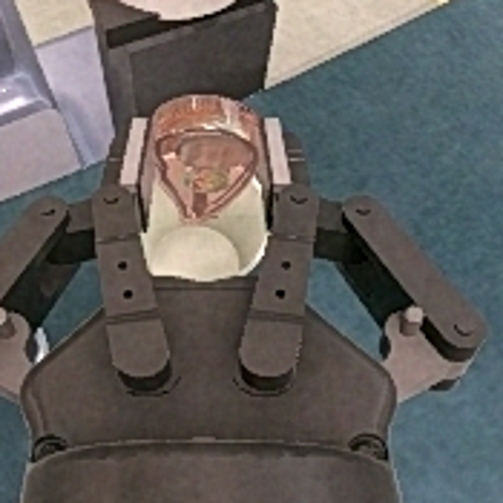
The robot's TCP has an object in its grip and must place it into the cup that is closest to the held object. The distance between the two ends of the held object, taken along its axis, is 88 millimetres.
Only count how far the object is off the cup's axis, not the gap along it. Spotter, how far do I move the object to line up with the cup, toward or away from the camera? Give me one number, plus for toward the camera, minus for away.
-5.3 mm

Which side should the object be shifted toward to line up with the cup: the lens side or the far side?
the far side

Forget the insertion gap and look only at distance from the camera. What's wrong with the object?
Too close to the camera.

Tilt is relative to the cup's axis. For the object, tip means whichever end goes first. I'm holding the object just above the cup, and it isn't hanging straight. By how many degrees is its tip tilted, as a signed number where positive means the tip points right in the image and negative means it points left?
-3.3°
